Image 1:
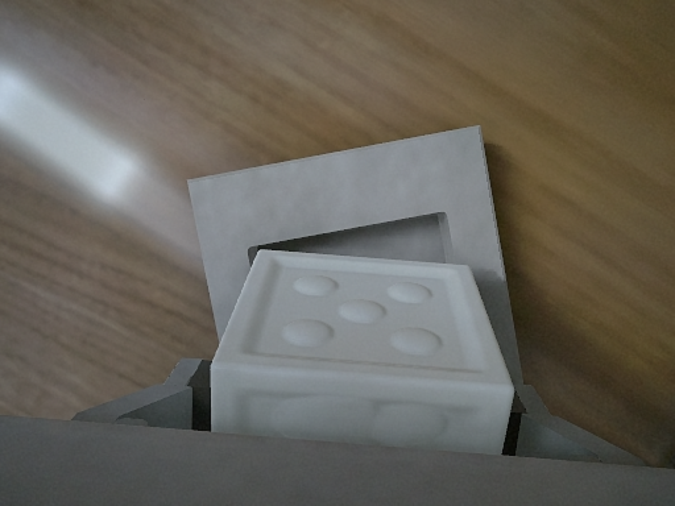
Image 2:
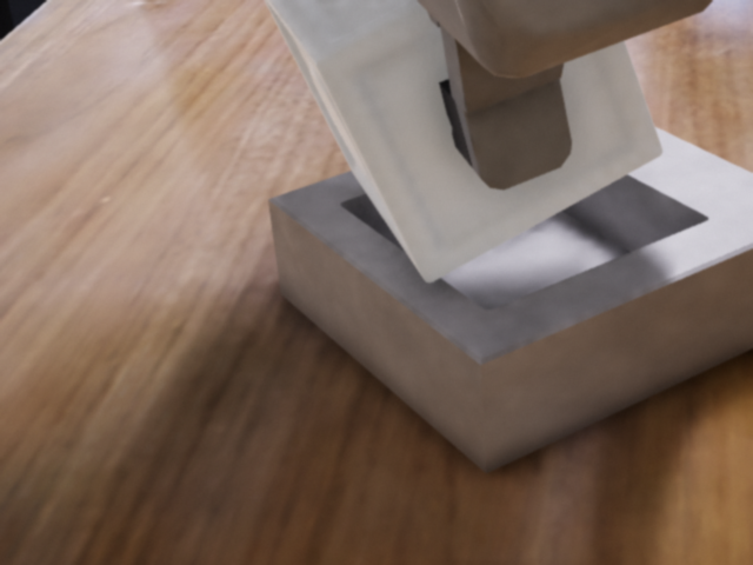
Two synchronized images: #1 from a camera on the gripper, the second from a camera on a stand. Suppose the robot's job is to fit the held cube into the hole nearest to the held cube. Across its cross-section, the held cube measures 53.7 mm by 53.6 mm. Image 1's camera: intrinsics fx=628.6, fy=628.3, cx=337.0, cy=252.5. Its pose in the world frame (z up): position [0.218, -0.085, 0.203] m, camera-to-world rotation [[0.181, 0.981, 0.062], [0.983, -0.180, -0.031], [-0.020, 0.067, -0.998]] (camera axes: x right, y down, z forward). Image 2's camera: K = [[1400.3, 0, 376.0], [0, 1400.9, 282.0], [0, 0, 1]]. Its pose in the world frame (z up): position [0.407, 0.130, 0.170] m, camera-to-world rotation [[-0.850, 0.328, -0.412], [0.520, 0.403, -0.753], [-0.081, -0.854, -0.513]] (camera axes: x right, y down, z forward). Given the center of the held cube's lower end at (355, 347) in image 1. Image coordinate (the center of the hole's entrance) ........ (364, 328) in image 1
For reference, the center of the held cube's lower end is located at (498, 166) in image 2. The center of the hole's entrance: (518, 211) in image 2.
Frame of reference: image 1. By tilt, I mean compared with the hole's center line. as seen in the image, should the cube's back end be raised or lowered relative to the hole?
it should be raised.
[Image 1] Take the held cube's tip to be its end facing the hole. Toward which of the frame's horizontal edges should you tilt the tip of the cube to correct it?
Toward the bottom edge
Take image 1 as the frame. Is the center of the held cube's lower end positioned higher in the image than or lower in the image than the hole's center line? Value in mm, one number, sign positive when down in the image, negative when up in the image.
3
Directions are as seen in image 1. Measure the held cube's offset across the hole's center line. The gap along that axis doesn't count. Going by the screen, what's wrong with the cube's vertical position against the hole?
It's low
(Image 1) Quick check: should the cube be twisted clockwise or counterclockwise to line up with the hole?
counterclockwise
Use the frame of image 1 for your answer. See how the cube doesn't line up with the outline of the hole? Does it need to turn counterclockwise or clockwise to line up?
counterclockwise
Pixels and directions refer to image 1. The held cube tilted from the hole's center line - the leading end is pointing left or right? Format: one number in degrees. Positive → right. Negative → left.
1
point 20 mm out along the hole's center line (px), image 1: (365, 343)
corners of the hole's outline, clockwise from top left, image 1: (246, 247), (446, 210), (480, 408), (284, 442)
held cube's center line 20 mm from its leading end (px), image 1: (354, 391)
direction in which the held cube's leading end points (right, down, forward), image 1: [0.04, -0.39, 0.92]
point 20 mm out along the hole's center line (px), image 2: (516, 126)
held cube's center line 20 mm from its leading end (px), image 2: (465, 89)
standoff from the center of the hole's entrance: 10 mm
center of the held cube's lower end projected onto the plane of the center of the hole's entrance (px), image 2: (500, 209)
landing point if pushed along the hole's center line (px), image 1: (355, 339)
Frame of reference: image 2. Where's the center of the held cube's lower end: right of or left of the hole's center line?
left
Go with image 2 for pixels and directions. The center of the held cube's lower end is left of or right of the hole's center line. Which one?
left
